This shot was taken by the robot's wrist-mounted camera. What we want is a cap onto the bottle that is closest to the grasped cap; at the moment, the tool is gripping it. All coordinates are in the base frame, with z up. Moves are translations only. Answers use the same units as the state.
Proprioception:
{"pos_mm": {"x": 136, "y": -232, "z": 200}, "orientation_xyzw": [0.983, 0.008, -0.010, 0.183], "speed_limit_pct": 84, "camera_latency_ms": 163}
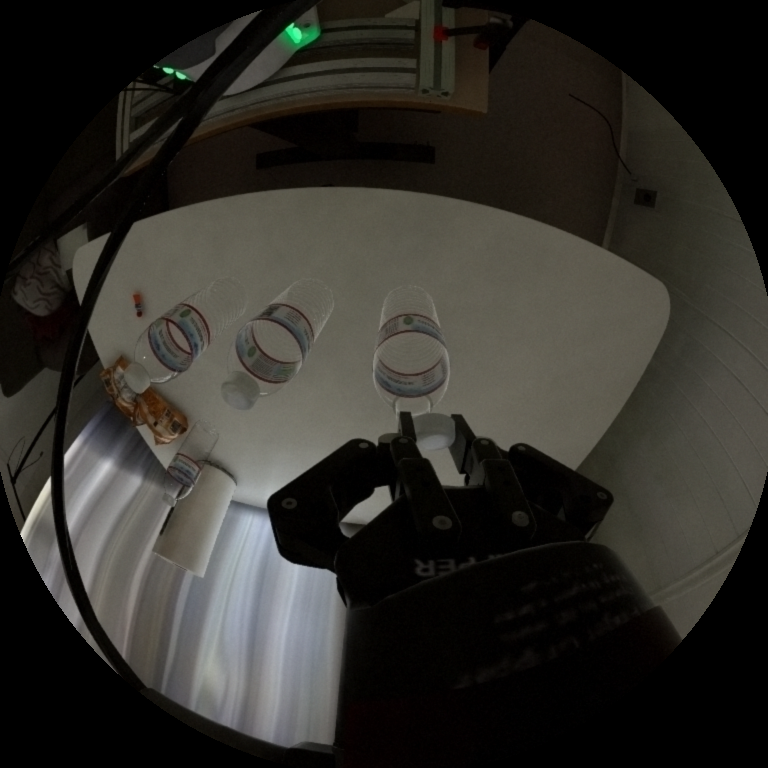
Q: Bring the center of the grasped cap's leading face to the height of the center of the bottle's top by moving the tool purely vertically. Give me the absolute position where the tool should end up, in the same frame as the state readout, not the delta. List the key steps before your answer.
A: Now at {"x": 136, "y": -232, "z": 200}
Move by {"x": 0, "y": 0, "z": -11}
x: 136 + 0 = 136
y: -232 + 0 = -232
z: 200 - 11 = 189
Answer: {"x": 136, "y": -232, "z": 189}
